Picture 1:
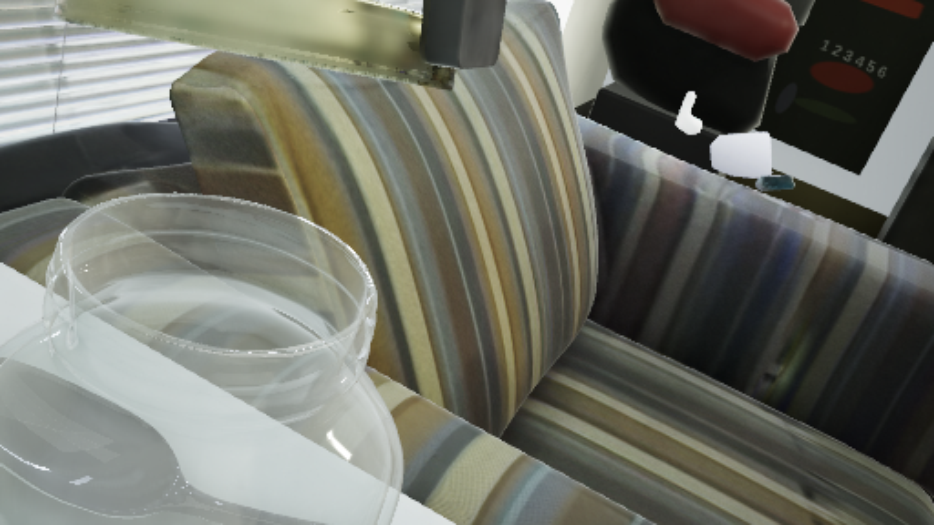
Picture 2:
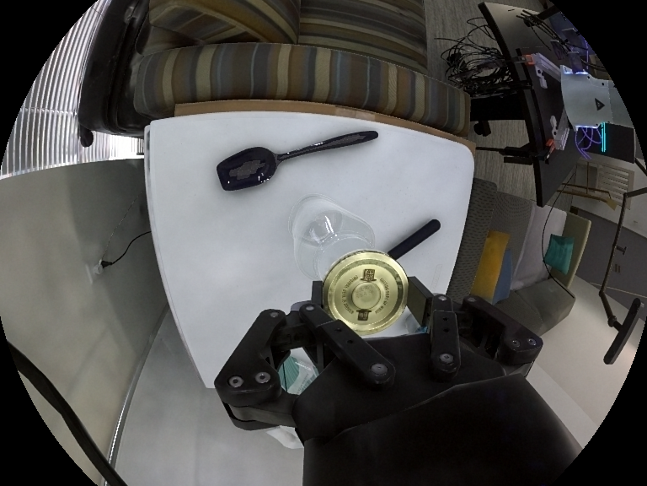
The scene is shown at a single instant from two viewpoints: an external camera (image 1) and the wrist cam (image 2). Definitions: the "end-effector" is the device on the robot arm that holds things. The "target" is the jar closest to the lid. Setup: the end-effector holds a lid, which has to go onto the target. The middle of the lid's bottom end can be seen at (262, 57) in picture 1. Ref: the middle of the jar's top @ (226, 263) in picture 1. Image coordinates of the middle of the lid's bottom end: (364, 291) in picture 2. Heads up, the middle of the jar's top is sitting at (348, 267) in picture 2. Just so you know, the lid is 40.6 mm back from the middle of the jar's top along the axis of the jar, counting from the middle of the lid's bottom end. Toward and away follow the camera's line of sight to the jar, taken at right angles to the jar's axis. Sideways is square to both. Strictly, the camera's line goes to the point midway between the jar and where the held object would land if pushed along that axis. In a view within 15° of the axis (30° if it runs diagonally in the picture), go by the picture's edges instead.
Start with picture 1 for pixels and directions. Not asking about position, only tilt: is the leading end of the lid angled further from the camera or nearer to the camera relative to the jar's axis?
Nearer
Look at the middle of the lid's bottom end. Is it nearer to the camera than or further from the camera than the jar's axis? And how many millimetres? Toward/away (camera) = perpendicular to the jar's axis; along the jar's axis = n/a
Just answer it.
1 mm further
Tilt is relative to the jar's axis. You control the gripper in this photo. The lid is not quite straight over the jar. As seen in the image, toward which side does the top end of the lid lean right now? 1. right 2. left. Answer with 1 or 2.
2
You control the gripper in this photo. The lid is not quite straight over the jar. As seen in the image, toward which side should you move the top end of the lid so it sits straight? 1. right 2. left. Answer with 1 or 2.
1
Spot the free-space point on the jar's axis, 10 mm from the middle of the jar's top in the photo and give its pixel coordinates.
(236, 216)
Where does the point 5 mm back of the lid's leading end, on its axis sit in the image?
(266, 27)
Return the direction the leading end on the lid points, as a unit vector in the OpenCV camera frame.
[-0.17, 0.97, 0.18]
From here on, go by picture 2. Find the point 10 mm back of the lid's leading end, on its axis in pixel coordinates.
(366, 296)
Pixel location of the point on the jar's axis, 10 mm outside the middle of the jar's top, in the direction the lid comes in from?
(352, 272)
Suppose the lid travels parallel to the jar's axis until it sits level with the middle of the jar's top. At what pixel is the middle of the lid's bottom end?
(347, 267)
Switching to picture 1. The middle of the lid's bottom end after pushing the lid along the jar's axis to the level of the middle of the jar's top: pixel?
(222, 260)
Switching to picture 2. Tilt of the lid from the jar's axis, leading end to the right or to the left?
Right
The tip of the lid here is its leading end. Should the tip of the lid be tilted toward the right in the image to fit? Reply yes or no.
no
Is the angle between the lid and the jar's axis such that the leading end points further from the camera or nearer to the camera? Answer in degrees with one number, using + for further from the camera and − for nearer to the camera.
17
